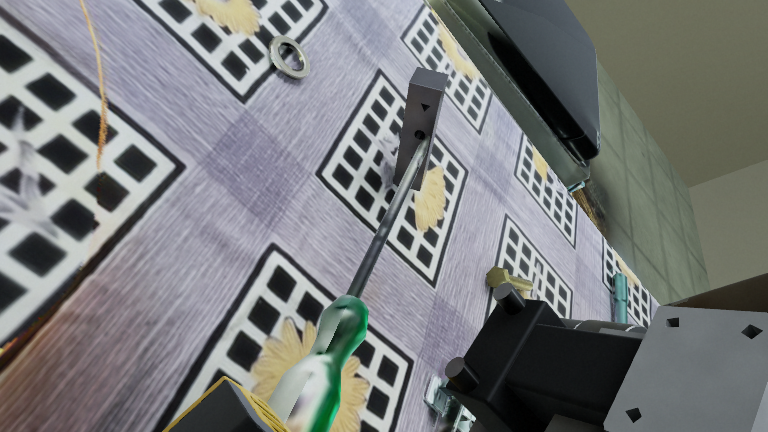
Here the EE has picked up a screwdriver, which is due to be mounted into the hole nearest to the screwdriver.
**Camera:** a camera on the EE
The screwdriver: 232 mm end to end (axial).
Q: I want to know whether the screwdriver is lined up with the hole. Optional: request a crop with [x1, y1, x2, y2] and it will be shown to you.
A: [370, 100, 470, 200]
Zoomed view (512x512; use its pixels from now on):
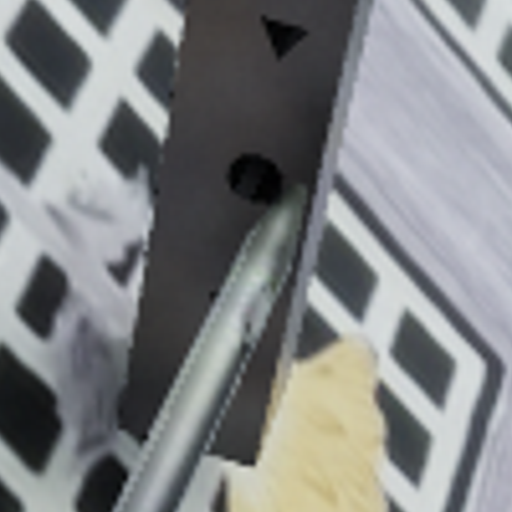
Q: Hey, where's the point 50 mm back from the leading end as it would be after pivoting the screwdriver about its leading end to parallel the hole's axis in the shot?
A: [194, 447]
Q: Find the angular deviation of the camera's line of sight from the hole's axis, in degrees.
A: 37°
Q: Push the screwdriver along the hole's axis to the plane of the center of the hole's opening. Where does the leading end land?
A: [298, 187]
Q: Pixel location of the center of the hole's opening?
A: [255, 178]
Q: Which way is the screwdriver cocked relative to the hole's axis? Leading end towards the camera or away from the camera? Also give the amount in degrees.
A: away, 6°
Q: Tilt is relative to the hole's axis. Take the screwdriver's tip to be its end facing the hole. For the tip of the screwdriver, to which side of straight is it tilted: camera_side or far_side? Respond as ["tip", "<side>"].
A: ["tip", "far_side"]
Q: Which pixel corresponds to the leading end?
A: [297, 190]
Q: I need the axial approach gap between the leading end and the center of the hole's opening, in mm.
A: 1 mm
